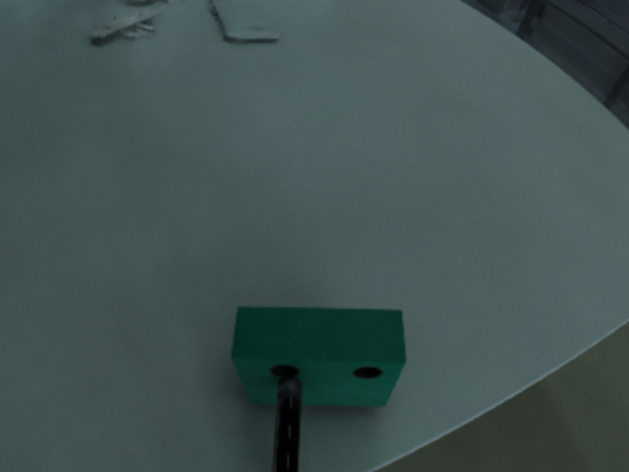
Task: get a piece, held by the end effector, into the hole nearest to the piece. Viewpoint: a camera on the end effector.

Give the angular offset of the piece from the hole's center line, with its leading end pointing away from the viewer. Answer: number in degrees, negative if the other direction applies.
-1

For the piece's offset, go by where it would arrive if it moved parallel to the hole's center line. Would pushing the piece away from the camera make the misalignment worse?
Yes

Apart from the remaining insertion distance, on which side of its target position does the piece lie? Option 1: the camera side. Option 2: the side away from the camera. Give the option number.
2
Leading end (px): [290, 380]
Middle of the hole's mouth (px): [284, 371]
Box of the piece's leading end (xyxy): [278, 376, 302, 384]
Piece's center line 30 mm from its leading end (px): [286, 446]
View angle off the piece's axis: 68°
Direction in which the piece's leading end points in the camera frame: [0.04, -0.89, 0.45]
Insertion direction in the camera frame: [0.03, -0.89, 0.46]

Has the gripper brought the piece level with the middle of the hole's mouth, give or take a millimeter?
Yes
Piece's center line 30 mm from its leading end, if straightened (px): [286, 446]
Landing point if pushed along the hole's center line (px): [290, 379]
